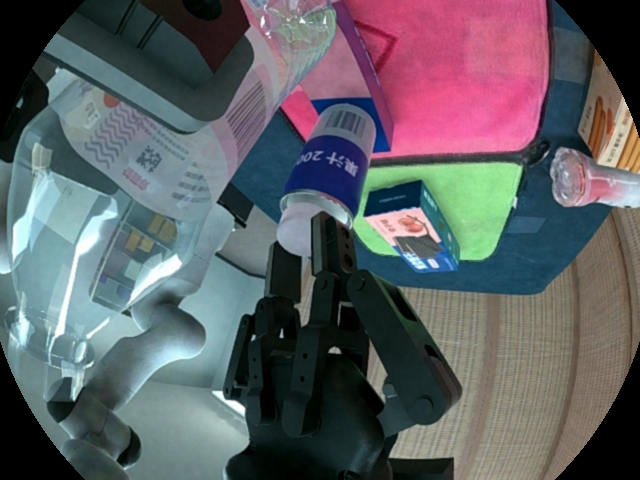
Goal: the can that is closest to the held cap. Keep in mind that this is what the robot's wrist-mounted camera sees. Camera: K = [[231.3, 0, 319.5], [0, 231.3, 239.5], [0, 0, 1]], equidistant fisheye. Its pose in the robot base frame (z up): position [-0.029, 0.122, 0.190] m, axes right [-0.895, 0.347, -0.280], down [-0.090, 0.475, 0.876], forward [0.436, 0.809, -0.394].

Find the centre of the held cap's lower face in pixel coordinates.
(306, 223)
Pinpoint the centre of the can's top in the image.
(316, 213)
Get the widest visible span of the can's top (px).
64
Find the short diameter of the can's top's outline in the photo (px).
31
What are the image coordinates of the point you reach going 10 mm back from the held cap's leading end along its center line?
(303, 233)
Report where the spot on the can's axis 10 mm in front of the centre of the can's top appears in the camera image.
(312, 225)
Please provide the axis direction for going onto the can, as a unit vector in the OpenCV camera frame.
[0.28, -0.88, 0.39]
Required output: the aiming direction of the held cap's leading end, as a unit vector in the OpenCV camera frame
[0.11, -0.70, 0.70]
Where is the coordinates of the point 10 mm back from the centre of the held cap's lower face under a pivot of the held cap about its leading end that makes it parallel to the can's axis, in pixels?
(301, 236)
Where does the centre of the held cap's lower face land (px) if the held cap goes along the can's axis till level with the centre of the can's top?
(311, 208)
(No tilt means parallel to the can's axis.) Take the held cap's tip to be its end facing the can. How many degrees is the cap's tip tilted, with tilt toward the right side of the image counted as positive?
-5°
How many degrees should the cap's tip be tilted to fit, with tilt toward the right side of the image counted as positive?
5°
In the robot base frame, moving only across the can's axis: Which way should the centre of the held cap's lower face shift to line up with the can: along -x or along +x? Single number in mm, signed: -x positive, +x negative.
1.6
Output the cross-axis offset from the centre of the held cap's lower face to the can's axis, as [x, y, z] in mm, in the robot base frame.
[-1.6, 5.1, 0.0]
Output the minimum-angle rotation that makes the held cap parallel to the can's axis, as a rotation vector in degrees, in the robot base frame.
[-16, 16, 0]
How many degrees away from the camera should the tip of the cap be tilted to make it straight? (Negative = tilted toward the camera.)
-22°
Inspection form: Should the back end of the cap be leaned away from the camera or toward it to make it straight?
The back end should be leaned 22° away from the camera.
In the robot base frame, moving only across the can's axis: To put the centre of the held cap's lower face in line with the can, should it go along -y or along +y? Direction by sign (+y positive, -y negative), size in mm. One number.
5.1
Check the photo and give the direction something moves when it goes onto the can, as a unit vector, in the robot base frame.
[0.00, 0.00, -1.00]
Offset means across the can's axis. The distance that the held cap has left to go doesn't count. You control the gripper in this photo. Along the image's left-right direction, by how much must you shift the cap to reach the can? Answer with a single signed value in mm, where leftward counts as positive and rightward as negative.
-4.1 mm
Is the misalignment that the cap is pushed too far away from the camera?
No
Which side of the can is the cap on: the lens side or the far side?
the lens side
